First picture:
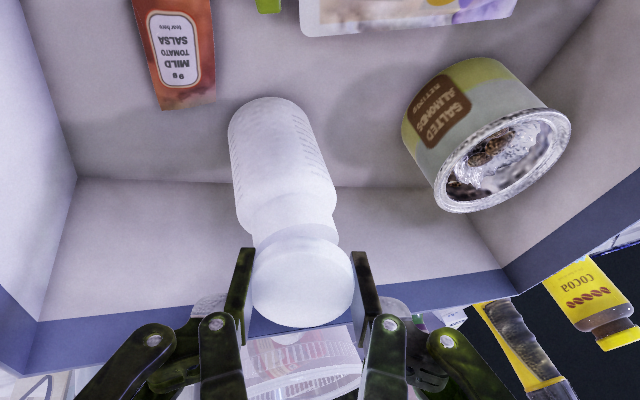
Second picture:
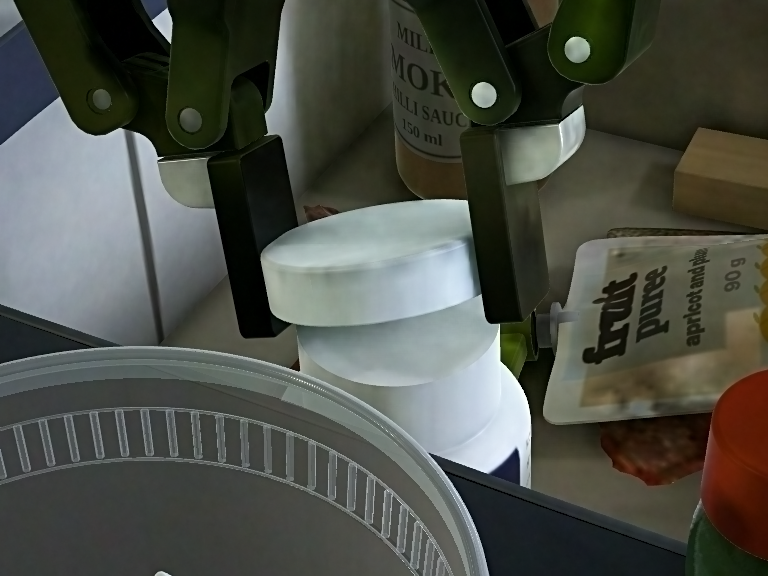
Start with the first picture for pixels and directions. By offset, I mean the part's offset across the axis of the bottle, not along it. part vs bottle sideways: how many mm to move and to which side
0.9 mm, right
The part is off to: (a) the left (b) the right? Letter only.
a
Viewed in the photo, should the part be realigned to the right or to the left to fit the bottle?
Right
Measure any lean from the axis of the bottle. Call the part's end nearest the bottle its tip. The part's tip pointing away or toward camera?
away
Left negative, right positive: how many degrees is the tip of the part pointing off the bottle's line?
10°
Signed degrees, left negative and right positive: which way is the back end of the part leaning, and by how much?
-10°
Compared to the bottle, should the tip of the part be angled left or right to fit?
Left.
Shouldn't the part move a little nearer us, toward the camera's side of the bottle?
Yes
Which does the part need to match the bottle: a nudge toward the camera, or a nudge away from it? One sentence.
It needs a nudge toward the camera.
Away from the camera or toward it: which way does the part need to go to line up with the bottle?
toward
